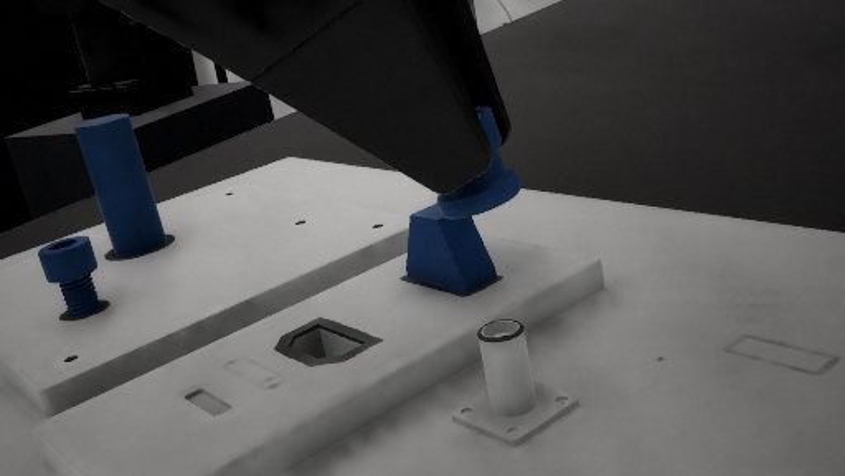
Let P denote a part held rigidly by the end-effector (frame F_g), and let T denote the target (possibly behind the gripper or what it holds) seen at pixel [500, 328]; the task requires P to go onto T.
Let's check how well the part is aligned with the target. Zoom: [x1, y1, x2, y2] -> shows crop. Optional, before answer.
[360, 130, 610, 380]
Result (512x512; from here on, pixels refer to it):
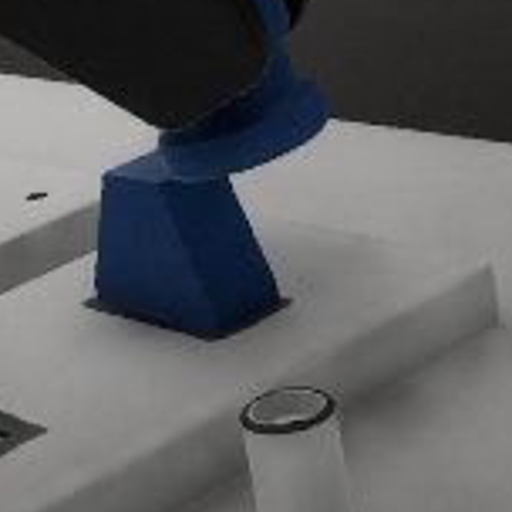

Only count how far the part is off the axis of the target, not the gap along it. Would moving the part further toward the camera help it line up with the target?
Yes

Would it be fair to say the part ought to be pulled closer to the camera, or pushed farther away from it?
pulled

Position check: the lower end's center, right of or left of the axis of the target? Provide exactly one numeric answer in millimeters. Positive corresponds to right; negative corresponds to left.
0.7

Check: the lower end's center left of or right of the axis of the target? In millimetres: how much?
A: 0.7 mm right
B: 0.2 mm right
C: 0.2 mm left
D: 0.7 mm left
A

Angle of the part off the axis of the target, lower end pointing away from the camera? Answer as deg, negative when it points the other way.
-2.6

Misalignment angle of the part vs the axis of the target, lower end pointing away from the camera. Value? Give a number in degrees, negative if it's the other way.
-2.6

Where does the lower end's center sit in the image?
[249, 147]

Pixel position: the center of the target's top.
[286, 406]

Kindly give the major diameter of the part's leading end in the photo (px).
173 px

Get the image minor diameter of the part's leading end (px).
43 px

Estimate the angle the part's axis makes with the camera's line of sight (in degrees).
75.6 degrees

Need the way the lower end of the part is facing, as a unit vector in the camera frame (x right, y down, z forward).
[0.35, 0.90, 0.26]

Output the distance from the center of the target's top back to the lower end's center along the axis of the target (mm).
22.8 mm

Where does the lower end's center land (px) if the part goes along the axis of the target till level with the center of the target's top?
[291, 390]

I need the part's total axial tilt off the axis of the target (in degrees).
10.1 degrees
